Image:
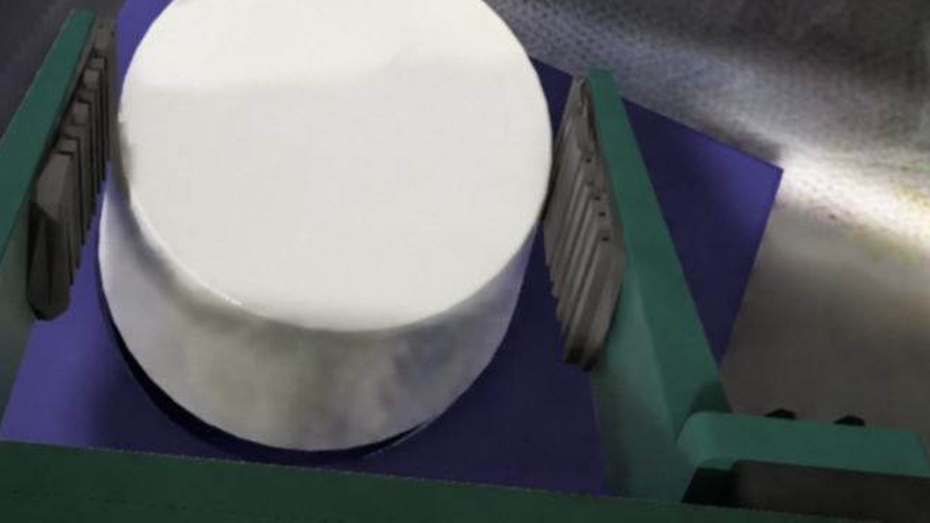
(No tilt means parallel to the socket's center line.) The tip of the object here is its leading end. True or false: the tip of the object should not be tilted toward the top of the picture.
False

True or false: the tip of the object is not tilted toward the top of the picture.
True

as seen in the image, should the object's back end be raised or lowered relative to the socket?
it should be lowered.

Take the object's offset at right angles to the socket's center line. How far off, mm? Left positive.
-1.1 mm
